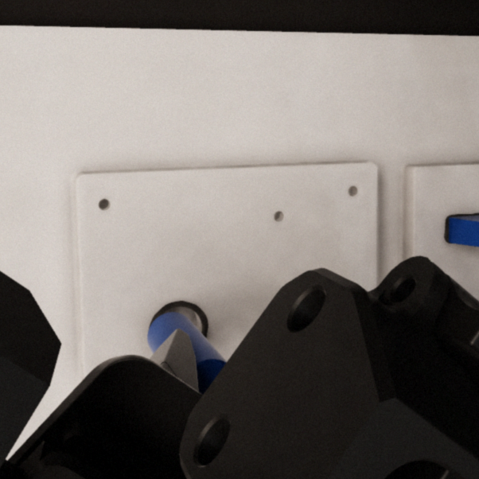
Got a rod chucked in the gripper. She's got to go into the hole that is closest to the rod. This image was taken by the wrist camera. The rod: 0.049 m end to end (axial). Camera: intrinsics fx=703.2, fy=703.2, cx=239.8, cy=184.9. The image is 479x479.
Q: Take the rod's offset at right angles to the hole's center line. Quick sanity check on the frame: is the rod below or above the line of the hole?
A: Above

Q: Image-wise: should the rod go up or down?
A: Down

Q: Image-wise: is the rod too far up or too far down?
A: Too far up

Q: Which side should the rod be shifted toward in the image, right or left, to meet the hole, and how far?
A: Right, 4.2 mm

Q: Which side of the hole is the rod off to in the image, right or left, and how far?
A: Left, 4.2 mm
